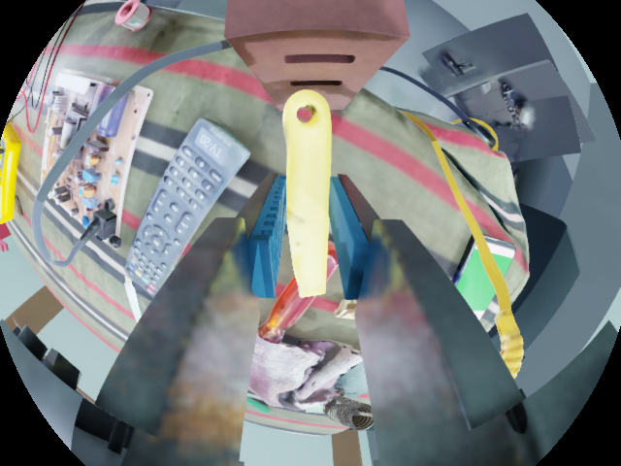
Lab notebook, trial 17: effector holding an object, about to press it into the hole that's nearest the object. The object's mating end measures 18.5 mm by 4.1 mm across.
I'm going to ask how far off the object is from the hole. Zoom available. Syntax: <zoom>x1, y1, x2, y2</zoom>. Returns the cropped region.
<zoom>200, 60, 430, 290</zoom>
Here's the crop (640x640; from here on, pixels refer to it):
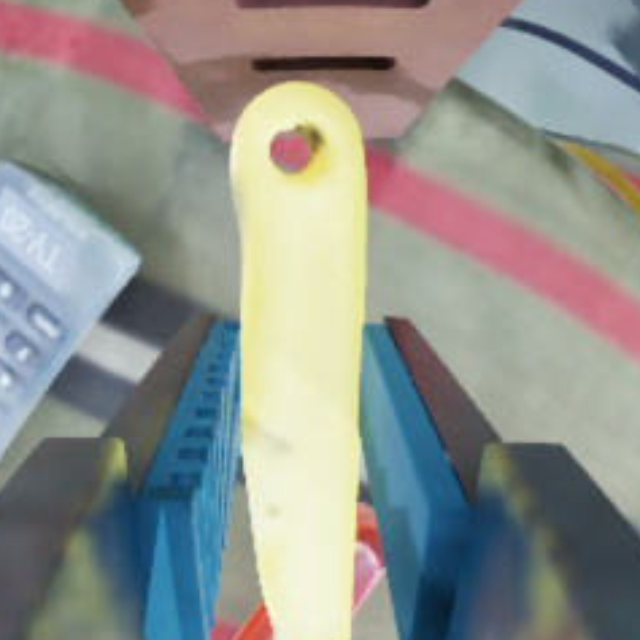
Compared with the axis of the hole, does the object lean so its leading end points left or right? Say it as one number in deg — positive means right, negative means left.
1
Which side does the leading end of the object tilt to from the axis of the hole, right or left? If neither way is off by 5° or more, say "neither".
neither
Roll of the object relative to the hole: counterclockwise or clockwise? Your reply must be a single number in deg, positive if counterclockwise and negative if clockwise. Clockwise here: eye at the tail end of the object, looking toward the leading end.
-22
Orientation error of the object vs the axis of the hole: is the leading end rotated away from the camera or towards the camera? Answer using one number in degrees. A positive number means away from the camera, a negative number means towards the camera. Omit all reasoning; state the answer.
-1
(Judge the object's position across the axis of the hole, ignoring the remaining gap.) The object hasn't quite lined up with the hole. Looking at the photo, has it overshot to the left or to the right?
It has overshot to the left.
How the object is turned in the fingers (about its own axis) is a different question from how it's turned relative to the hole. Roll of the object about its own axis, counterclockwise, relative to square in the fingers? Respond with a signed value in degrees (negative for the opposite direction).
-21
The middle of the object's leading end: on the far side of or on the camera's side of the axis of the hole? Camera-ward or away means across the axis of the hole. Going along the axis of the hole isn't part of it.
camera's side
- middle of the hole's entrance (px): (324, 63)
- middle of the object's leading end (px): (299, 83)
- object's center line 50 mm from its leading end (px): (305, 435)
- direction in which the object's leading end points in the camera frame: [-0.02, -0.93, -0.37]
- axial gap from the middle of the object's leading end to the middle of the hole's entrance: 5.5 mm
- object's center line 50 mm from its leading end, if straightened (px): (309, 436)
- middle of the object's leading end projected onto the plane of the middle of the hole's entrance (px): (297, 47)
